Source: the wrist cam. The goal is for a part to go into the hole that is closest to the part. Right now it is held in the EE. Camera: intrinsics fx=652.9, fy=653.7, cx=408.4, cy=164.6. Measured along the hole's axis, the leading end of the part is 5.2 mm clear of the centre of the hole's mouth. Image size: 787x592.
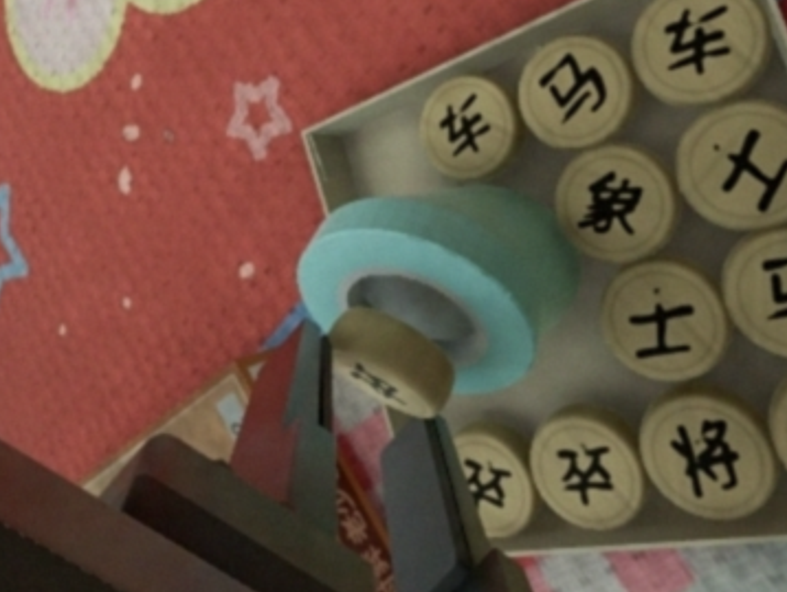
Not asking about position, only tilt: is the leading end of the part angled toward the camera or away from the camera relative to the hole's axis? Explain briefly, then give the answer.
Leading end at (402, 339)
10 mm back along its center line: (378, 380)
If it were straight, that would be at (385, 379)
The difference has a component of 5.3 px away from the camera
At about 2.25 px/mm, that's 5.3 / 2.25 = 2.4 mm
Its rear end leans asin(2.4 / 10) = 14° that way, so its leading end points toward the camera
=> toward
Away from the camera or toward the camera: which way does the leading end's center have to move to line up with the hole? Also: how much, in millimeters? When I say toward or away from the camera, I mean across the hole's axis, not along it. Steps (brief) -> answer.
Leading end at (402, 339), hole at (410, 320)
Gap along the axis ≈ 5.2 mm
Pushed straight in, it lands at (410, 320)
Its miss has a component of 0.8 px toward the camera
Scale that way ≈ 2.43 px/mm
Offset = 0.8 / 2.43 = 0.3 mm
=> away, 0.3 mm
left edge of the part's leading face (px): (348, 308)
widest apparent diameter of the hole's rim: 138 px
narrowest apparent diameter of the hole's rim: 74 px
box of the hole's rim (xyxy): [347, 274, 476, 363]
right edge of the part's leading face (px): (457, 371)
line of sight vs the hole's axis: 58°
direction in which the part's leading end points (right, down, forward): [0.48, -0.73, 0.49]
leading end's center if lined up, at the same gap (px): (402, 340)
